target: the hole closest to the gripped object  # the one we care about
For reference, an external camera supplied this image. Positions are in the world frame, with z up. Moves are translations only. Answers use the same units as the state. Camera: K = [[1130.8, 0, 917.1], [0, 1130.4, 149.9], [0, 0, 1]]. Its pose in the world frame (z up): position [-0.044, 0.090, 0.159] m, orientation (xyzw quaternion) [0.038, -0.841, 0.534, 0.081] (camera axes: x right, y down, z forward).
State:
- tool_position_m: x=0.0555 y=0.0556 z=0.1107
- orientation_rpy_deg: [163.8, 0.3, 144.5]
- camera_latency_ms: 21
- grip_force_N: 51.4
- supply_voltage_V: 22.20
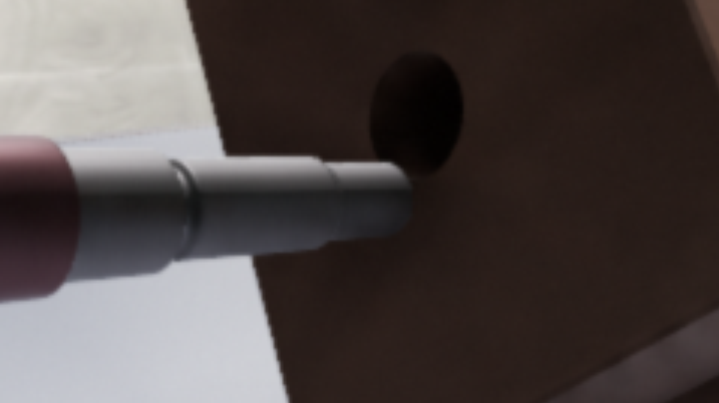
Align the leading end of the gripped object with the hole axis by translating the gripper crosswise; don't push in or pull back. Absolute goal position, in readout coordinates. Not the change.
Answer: x=0.0577 y=0.0504 z=0.1184
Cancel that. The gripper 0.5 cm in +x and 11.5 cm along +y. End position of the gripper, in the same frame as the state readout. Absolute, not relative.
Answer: x=0.0605 y=0.1706 z=0.1107
